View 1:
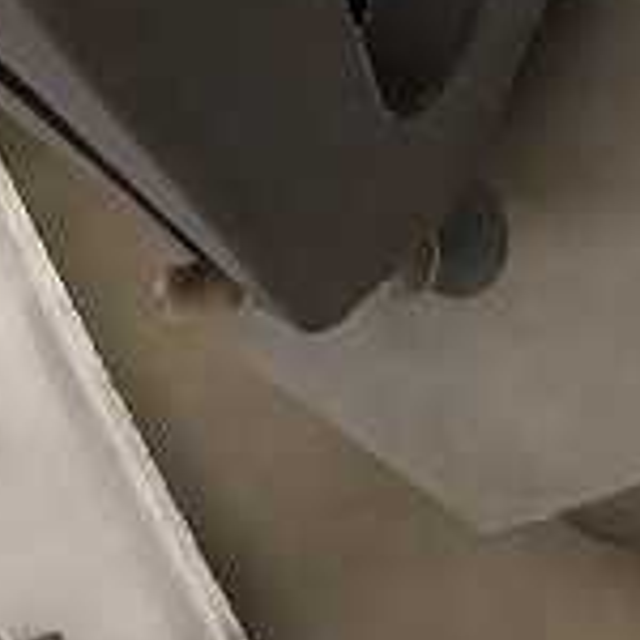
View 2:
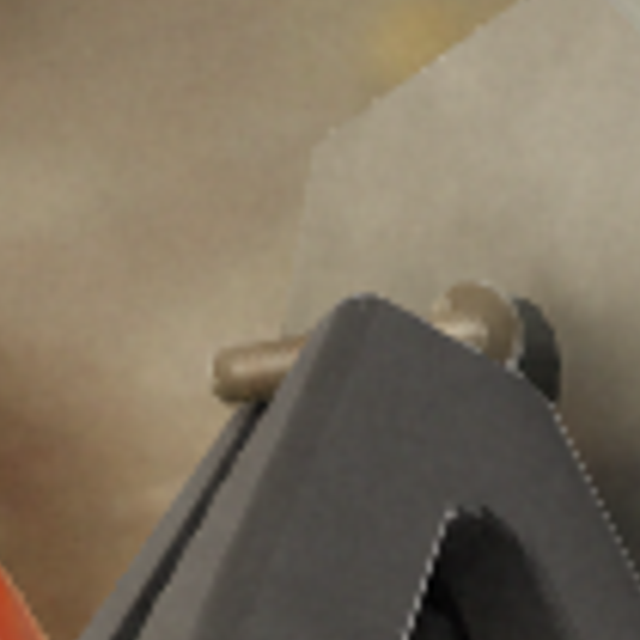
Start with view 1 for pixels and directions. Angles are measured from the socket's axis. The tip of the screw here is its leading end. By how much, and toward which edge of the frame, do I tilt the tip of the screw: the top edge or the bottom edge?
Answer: 13° toward the top edge
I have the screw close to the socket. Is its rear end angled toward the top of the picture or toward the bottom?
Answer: Top
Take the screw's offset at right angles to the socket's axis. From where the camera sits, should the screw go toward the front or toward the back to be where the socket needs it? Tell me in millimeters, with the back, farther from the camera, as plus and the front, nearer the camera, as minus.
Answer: -3 mm
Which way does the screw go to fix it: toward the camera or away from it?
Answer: Toward the camera, 3 mm.
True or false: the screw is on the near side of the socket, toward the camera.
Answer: False
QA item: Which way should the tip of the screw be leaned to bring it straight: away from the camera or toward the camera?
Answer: The tip should be leaned 12° toward the camera.
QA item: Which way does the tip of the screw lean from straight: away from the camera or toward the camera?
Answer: The tip leans 12° away from the camera.
